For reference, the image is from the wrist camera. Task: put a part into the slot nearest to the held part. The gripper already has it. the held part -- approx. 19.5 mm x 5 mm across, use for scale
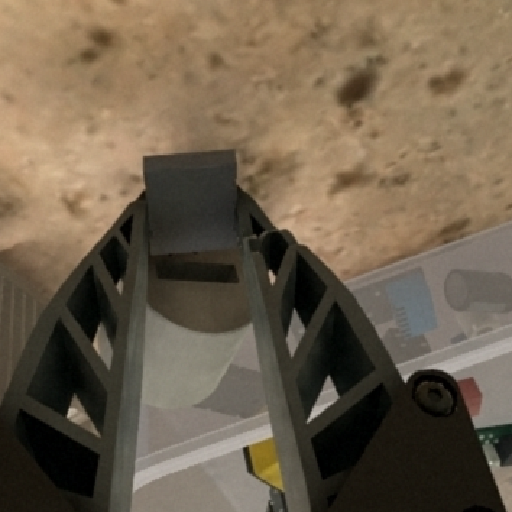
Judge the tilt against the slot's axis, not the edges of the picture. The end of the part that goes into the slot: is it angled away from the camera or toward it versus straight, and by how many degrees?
Away from the camera, 8°

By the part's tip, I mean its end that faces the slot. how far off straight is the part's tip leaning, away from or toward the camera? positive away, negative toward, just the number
+8°

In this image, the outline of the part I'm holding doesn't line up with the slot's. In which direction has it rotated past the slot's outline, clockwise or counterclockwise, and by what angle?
Clockwise, 6°.

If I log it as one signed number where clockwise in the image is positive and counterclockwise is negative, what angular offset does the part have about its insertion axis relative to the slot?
6°

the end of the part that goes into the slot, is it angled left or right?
right

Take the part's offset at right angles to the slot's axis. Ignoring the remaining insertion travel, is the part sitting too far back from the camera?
Yes.

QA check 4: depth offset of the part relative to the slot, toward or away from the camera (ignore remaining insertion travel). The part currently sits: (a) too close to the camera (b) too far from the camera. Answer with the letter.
b

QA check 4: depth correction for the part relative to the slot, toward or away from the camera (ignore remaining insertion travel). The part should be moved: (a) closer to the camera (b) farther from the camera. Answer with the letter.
a

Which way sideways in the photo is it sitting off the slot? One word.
left

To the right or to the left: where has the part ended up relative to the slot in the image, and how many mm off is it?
To the left, 3 mm

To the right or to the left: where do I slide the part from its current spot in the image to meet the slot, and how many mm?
To the right, 3 mm
